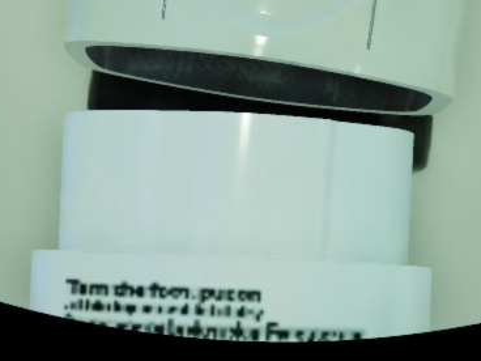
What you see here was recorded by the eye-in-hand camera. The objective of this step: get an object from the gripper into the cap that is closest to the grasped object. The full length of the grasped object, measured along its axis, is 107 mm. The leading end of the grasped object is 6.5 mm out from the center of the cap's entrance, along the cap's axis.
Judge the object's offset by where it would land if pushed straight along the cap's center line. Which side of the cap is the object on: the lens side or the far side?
the lens side

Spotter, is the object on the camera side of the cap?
Yes

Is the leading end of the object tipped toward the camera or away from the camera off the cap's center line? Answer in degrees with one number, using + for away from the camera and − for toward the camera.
2

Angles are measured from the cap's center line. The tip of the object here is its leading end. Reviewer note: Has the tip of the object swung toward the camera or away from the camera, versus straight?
The tip has swung 2° away from the camera.

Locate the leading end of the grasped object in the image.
(241, 131)

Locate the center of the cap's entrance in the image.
(261, 80)

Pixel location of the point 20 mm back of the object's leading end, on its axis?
(233, 302)

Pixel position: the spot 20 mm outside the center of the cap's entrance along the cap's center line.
(240, 248)

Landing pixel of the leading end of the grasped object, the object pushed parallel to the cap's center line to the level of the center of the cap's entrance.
(248, 76)
